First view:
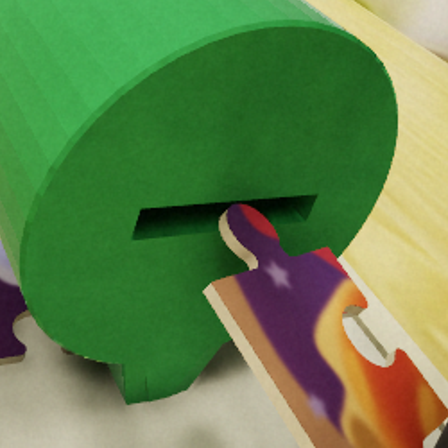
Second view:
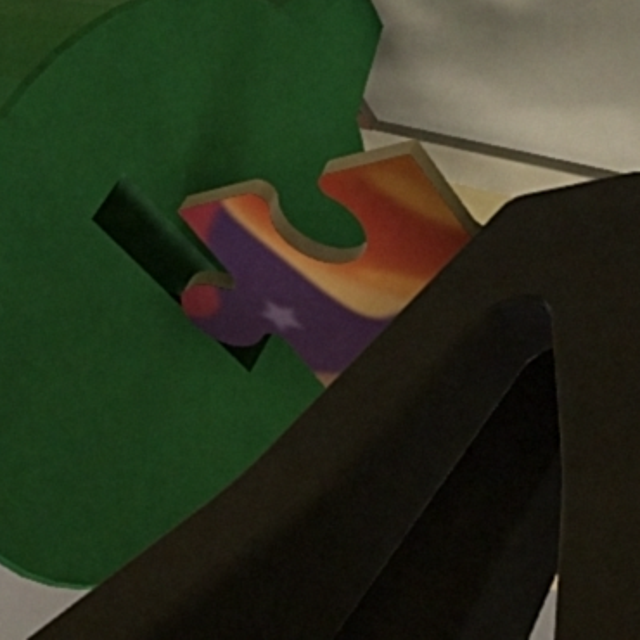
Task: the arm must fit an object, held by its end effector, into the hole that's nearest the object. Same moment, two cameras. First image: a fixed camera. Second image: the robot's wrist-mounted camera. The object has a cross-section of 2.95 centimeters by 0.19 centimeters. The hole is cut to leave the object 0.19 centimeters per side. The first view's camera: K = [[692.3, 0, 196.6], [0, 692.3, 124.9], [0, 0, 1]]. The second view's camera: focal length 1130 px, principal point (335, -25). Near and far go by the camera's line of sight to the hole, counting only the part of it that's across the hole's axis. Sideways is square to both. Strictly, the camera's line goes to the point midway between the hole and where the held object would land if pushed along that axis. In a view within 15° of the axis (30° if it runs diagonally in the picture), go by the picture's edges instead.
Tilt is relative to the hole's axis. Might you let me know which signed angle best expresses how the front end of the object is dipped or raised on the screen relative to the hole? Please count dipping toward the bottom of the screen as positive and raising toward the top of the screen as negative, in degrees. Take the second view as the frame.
+19°

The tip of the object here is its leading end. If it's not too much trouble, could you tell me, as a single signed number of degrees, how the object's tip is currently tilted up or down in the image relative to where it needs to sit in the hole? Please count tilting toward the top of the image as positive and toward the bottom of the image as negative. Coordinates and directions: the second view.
-19°

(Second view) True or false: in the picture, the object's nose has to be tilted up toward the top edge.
True

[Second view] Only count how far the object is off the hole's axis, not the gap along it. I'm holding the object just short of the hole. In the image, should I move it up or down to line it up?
up

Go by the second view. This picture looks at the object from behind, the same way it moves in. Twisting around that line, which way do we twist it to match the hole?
Counterclockwise.

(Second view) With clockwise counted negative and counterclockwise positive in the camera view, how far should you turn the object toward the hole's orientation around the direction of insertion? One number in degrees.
+11°

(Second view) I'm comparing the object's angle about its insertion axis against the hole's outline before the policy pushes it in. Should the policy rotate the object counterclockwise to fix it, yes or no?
Yes.
